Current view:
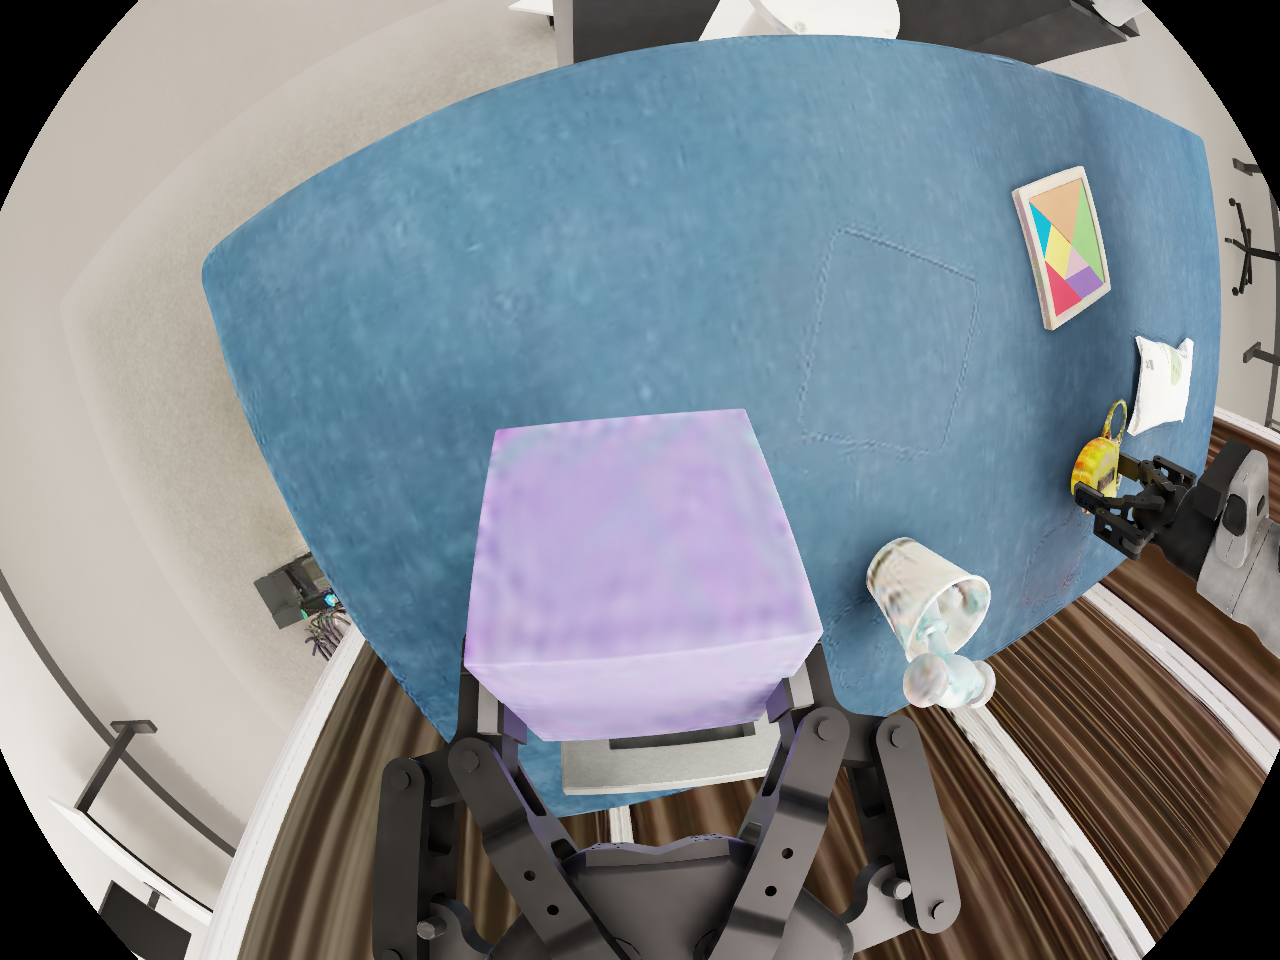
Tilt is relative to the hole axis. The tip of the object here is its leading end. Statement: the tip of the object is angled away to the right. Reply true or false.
true
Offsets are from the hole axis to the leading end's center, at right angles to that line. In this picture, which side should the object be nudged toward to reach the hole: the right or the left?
It should be nudged toward the right.
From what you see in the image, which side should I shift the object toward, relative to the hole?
The right
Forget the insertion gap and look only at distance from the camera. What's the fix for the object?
Move it away from the camera.
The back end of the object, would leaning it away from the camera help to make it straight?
Yes
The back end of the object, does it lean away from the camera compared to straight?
No
